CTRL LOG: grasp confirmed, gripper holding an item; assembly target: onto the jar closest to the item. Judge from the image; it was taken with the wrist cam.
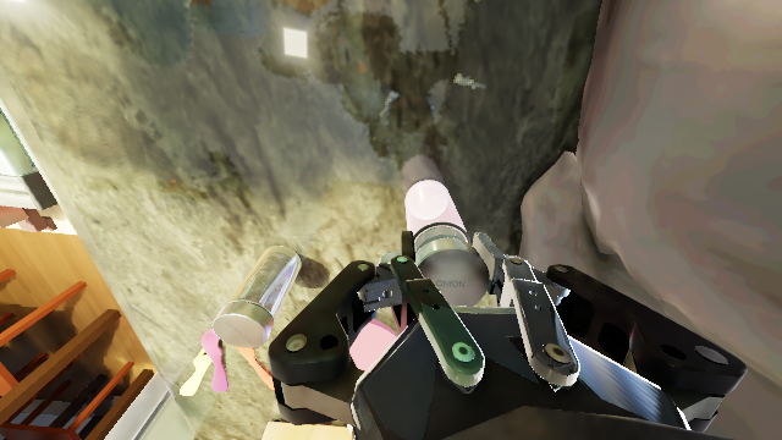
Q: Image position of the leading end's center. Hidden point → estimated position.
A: (445, 270)
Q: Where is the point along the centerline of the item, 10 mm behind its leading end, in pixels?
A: (449, 280)
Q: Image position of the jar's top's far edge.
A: (447, 277)
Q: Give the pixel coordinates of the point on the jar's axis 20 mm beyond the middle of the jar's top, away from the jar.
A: (447, 278)
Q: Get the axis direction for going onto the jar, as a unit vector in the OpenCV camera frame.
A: [0.01, -0.50, 0.86]
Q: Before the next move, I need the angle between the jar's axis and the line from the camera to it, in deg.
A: 39.9 deg
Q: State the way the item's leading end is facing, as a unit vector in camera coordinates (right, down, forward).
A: [0.01, -0.35, 0.94]
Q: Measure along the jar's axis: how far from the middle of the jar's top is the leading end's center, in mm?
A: 18.6 mm
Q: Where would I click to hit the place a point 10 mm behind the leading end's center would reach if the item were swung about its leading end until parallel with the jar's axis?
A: (449, 282)
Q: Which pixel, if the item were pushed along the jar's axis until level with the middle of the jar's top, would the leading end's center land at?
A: (440, 251)
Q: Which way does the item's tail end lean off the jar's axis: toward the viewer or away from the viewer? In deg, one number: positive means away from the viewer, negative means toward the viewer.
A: -9.2
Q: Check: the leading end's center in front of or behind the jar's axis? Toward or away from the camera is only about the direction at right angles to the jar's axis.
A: in front
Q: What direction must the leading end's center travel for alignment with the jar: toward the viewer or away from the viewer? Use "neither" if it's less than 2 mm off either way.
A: away
